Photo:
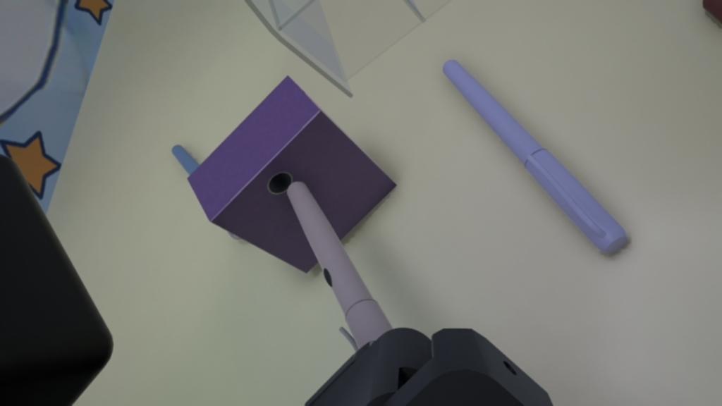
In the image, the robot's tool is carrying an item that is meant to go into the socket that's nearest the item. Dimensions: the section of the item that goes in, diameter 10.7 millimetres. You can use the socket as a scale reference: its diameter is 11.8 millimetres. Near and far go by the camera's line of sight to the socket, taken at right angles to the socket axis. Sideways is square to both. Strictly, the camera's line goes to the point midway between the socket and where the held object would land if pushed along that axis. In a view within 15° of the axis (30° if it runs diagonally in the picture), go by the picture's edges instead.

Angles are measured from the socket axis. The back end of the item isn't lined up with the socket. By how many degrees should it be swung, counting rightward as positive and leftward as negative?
+5°
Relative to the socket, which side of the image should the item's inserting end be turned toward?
Left
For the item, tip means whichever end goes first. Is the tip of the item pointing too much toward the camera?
No
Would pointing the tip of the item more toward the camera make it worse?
No
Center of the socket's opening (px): [280, 183]
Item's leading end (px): [295, 188]
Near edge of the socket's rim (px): [274, 175]
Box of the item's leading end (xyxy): [286, 179, 305, 196]
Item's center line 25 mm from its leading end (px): [311, 218]
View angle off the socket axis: 44°
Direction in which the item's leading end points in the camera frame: [-0.37, -0.55, 0.75]
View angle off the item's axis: 37°
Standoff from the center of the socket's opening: 8 mm
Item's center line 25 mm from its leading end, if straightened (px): [319, 220]
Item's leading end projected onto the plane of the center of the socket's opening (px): [289, 179]
